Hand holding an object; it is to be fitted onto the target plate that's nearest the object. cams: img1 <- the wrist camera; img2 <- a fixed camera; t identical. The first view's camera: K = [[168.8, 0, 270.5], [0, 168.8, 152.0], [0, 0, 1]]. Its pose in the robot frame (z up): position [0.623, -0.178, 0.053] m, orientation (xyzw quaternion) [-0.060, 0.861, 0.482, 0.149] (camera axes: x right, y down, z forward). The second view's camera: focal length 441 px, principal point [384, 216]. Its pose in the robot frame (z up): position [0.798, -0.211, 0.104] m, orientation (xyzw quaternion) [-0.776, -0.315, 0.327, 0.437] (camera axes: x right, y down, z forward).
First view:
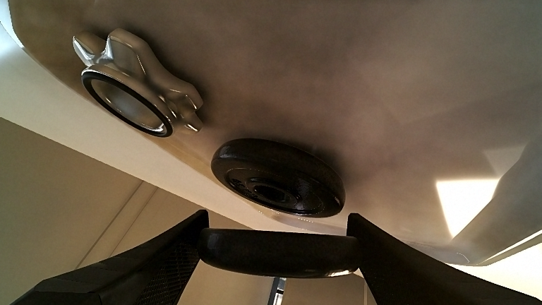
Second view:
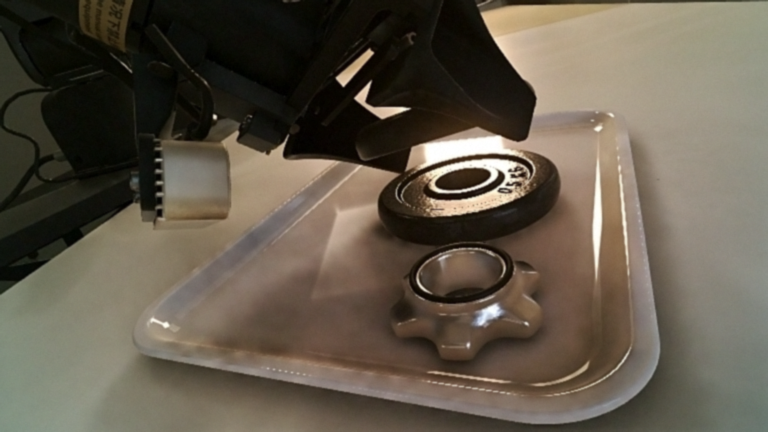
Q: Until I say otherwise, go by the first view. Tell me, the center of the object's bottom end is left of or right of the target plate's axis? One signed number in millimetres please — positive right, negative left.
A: 11.9
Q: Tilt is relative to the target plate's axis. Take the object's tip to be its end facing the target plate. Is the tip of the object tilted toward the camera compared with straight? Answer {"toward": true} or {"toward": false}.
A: {"toward": true}
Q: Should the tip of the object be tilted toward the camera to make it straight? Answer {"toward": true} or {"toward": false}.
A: {"toward": false}
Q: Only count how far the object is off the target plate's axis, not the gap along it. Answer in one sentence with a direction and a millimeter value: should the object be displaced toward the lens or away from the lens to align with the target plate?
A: It should be displaced 2.8 mm toward the lens.
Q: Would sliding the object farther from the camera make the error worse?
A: Yes
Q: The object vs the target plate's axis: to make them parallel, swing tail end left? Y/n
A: Yes
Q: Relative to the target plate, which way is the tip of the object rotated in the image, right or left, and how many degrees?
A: Left, 15.3 degrees
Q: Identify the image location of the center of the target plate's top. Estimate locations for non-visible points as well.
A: [270, 195]
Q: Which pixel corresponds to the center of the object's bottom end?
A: [277, 232]
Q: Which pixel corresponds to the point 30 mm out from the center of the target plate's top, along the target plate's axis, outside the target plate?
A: [255, 241]
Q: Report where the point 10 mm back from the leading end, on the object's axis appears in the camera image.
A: [277, 250]
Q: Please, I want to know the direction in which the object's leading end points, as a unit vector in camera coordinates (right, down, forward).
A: [0.05, -0.90, 0.43]
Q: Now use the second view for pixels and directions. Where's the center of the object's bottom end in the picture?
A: [446, 135]
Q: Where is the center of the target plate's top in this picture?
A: [463, 177]
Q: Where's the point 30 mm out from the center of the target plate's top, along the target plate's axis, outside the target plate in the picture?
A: [453, 121]
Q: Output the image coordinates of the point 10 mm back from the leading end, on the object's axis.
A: [441, 117]
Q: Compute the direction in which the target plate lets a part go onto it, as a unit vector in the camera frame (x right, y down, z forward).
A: [0.23, 0.89, 0.40]
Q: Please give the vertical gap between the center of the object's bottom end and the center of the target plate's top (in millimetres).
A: 20.5
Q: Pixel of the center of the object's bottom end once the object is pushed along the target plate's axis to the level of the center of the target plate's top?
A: [452, 172]
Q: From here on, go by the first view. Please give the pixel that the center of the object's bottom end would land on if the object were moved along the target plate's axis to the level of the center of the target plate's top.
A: [286, 201]
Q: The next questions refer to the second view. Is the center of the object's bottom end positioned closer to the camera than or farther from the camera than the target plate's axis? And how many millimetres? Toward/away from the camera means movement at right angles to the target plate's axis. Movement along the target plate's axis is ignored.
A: 11.2 mm farther
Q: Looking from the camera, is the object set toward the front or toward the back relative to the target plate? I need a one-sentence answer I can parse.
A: It is set toward the back.
